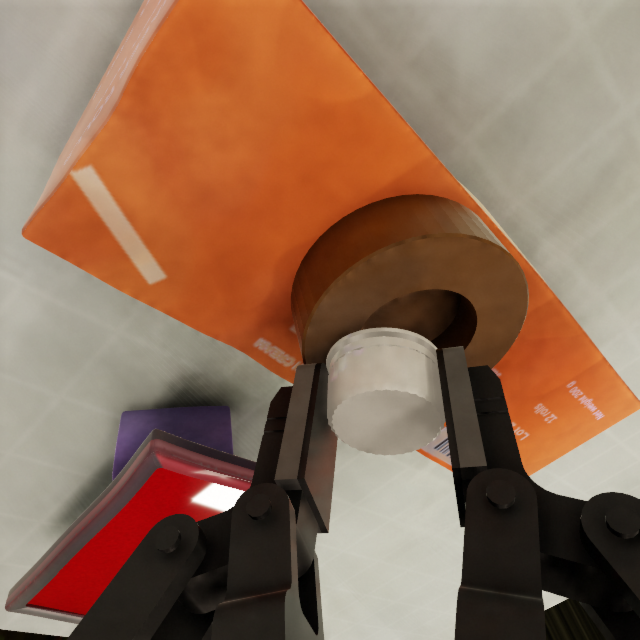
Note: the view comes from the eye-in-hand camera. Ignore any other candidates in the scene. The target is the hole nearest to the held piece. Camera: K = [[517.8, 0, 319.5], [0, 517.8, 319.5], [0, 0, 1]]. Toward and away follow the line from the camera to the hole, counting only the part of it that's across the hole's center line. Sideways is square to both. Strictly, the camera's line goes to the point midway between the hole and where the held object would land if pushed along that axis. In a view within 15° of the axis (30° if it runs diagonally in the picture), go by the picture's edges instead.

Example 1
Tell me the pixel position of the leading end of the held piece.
(383, 367)

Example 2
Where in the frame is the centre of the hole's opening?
(417, 336)

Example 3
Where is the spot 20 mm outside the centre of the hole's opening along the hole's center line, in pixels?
(444, 390)

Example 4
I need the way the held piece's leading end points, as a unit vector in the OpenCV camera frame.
[0.08, -0.65, 0.75]

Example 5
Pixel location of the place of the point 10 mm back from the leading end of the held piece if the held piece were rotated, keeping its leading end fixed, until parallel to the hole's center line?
(394, 395)

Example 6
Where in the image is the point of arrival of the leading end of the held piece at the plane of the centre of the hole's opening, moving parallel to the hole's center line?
(378, 355)
